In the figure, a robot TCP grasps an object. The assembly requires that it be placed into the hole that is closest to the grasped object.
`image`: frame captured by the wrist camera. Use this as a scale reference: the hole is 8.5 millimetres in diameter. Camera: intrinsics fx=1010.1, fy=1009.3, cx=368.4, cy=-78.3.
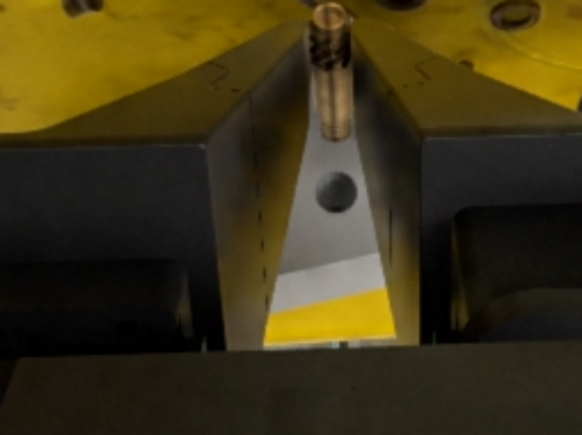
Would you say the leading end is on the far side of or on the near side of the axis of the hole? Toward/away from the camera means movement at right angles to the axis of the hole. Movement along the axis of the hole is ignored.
far side
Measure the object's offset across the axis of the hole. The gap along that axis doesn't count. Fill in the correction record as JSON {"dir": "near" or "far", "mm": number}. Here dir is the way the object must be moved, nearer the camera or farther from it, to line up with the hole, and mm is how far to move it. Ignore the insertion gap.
{"dir": "near", "mm": 8}
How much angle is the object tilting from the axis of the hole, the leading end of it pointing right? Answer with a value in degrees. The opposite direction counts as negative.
2
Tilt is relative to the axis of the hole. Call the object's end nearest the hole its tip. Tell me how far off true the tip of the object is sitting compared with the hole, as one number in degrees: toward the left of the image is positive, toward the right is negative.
-2°
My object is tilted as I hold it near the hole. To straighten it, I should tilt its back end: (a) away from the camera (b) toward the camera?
b
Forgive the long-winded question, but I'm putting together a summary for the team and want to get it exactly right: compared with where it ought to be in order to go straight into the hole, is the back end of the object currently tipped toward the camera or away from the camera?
Away
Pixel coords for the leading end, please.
[335, 127]
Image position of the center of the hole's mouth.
[336, 192]
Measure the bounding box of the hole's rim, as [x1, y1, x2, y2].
[314, 171, 357, 213]
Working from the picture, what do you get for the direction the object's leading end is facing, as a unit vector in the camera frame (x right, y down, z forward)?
[0.01, 0.72, 0.69]
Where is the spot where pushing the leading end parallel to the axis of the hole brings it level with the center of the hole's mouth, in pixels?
[335, 154]
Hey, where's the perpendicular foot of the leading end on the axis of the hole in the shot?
[336, 167]
